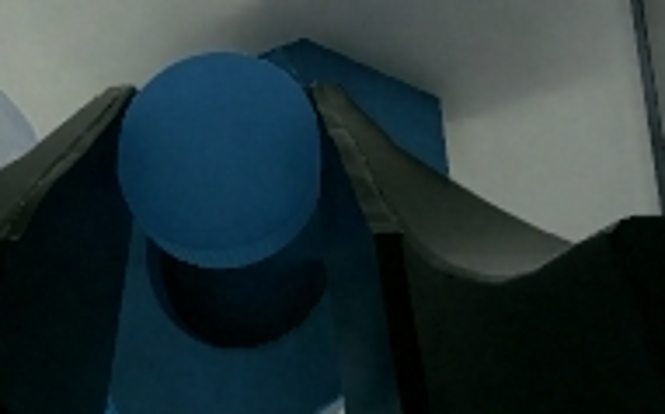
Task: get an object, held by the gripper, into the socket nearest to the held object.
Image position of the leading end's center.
x=225, y=167
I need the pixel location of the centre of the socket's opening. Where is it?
x=239, y=242
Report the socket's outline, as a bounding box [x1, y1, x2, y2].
[146, 146, 335, 348]
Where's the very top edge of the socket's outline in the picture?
x=241, y=146
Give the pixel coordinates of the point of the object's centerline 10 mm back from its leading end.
x=219, y=147
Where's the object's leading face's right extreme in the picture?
x=323, y=167
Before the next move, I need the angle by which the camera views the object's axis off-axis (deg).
18°
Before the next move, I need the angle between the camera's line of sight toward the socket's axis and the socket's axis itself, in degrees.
18°
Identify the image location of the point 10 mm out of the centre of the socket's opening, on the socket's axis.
x=223, y=233
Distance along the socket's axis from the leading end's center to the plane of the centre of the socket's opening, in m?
0.0221 m
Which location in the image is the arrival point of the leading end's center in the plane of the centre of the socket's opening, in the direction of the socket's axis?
x=258, y=195
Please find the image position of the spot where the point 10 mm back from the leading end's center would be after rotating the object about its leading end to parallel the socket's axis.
x=207, y=152
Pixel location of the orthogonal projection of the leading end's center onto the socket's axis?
x=202, y=220
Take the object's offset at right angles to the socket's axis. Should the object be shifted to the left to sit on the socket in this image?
Yes
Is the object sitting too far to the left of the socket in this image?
No
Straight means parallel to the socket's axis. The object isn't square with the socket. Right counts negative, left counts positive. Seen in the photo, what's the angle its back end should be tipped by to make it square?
11°
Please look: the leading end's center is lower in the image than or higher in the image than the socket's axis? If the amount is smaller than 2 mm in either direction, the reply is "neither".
Higher
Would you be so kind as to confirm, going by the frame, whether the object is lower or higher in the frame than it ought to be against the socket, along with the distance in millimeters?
Higher, 8.5 mm
